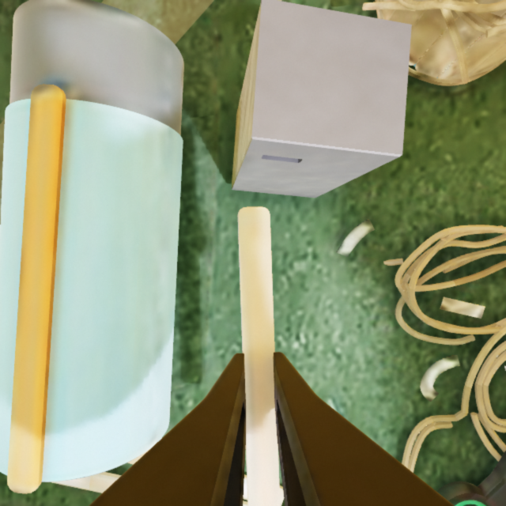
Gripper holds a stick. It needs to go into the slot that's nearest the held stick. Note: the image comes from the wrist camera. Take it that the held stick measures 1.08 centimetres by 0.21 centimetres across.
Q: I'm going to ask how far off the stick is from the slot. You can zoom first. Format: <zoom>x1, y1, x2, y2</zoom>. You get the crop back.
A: <zoom>180, 100, 380, 300</zoom>
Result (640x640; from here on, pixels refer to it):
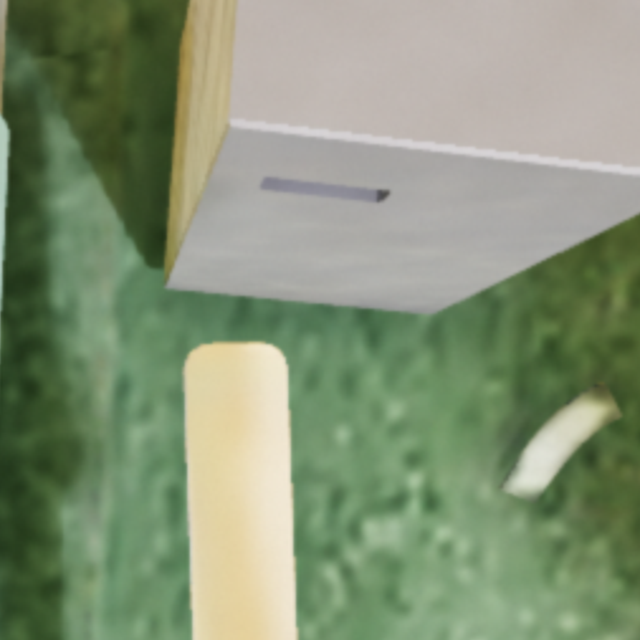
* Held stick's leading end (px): (234, 344)
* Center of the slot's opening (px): (324, 190)
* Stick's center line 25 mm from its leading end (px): (242, 582)
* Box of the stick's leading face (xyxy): [185, 342, 284, 346]
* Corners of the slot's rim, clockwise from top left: (264, 176), (393, 191), (380, 202), (257, 189)
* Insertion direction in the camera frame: [0.07, -1.00, 0.00]
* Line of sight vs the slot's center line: 74 degrees
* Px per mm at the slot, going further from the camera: 2.9
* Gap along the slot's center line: 16 mm
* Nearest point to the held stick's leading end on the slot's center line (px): (313, 346)
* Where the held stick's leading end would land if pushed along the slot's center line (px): (245, 191)
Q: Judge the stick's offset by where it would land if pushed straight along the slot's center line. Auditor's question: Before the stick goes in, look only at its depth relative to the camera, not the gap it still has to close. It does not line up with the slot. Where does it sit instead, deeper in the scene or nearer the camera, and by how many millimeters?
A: Deeper in the scene, 2 mm
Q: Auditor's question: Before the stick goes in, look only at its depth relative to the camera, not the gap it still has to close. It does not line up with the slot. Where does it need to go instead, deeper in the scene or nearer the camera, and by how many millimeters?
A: Nearer the camera, 2 mm
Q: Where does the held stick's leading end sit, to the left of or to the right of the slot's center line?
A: Left
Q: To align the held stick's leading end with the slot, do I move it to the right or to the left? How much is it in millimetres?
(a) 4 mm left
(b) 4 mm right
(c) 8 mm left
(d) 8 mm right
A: d
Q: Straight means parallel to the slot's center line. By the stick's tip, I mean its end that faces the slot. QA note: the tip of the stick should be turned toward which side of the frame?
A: Right
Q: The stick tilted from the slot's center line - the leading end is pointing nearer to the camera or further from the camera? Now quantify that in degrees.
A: 0 degrees
